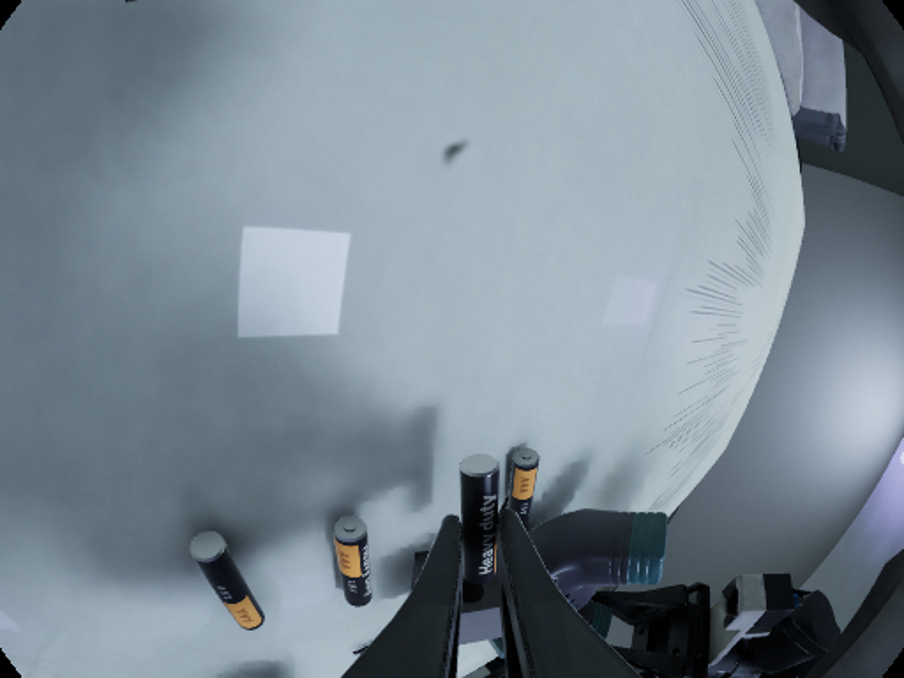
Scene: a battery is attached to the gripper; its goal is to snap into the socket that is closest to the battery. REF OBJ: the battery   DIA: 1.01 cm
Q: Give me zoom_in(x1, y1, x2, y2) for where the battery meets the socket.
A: zoom_in(360, 458, 580, 678)
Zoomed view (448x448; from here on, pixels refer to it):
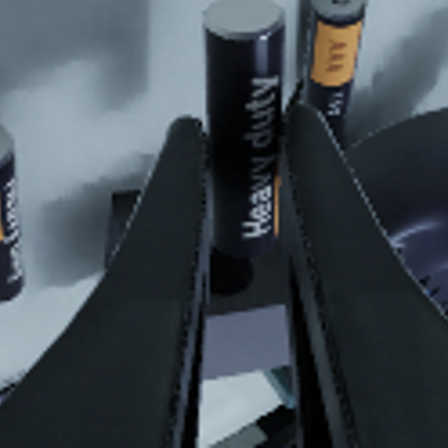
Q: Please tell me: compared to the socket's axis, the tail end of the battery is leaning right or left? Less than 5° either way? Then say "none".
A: left
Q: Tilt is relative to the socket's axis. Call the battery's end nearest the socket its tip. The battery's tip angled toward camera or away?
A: toward
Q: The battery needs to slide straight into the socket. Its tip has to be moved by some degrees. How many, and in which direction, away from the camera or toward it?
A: 4 degrees, away from the camera.
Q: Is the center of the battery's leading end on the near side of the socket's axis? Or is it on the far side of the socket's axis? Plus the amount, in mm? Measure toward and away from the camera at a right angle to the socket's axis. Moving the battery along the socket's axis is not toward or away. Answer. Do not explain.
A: 5 mm to the near side
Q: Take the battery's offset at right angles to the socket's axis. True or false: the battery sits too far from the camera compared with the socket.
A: False
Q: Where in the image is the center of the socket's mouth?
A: [223, 270]
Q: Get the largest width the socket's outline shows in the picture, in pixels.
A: 61
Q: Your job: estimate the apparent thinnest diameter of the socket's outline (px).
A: 48
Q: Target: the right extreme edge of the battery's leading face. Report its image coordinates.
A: [275, 244]
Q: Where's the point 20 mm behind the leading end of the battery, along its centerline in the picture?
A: [244, 152]
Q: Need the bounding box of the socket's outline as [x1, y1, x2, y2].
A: [193, 246, 254, 295]
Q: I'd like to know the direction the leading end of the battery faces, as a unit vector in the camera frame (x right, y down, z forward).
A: [0.04, 0.97, 0.26]
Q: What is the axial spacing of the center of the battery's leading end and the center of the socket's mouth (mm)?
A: 19
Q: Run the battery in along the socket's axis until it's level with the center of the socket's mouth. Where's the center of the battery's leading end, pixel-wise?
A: [223, 295]
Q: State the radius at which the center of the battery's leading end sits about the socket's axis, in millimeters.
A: 5
